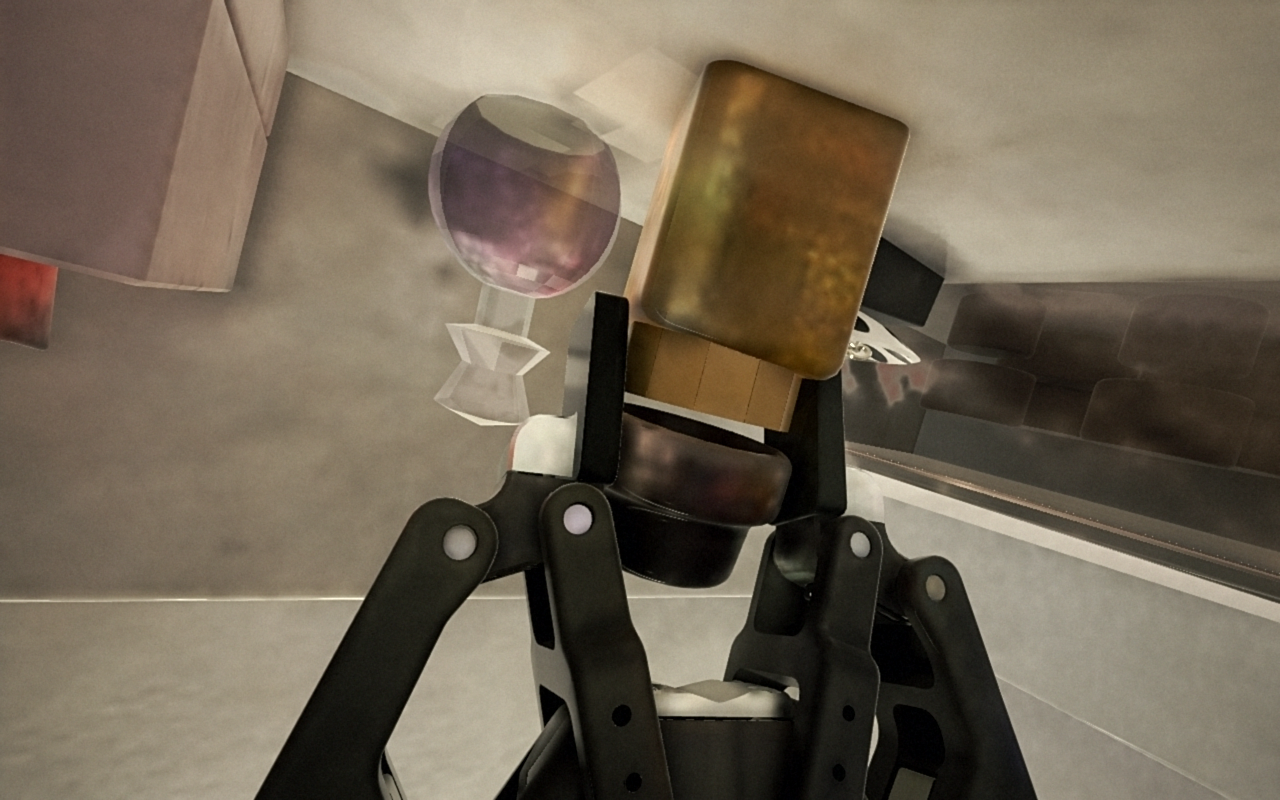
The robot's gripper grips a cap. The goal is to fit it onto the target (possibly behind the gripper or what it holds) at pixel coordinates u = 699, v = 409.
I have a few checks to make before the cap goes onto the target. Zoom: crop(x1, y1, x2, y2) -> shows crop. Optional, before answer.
crop(570, 290, 920, 640)
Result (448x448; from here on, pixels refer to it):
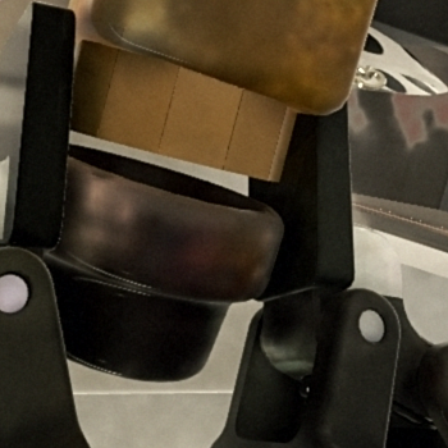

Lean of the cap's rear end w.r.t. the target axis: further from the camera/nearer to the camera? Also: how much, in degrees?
Further, 3 degrees

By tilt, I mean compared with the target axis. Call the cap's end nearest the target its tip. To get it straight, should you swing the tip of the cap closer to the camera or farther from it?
farther

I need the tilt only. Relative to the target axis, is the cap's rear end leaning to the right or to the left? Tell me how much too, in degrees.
Left, 2 degrees

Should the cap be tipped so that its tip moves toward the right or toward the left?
Its tip should move toward the left.

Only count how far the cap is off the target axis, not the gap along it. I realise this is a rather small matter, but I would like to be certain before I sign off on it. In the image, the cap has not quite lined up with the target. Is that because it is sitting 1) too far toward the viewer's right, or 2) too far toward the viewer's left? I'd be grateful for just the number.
2

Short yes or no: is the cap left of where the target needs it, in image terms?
Yes

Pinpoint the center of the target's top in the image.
(166, 153)

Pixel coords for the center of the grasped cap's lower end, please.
(156, 173)

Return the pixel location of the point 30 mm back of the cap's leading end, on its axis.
(108, 336)

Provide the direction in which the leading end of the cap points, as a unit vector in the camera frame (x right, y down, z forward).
[0.28, -0.96, -0.08]

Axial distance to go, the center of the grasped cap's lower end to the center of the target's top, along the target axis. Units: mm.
3.9 mm

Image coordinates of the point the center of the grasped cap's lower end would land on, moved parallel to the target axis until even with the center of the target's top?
(162, 152)
